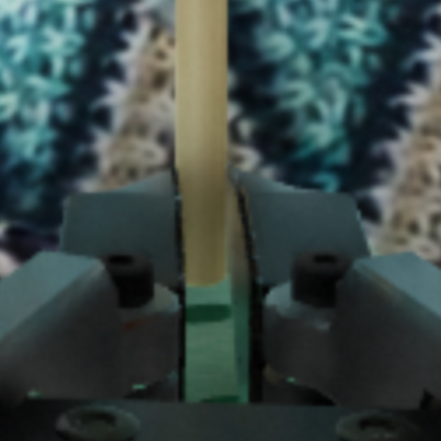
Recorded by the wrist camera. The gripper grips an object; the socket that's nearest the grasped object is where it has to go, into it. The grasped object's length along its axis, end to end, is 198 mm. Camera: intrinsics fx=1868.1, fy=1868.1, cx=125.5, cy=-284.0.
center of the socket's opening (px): x=203, y=313
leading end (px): x=200, y=283
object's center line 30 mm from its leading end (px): x=201, y=29
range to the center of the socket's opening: 23.8 cm
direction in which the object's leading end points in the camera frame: [-0.01, 1.00, -0.06]
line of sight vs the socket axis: 72°
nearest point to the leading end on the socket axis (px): x=200, y=275
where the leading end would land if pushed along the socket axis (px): x=203, y=322

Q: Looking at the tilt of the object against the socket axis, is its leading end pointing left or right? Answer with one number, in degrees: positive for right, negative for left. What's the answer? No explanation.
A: -5

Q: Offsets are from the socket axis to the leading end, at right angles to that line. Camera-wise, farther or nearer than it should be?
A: Nearer

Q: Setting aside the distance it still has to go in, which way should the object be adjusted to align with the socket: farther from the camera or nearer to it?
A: Farther
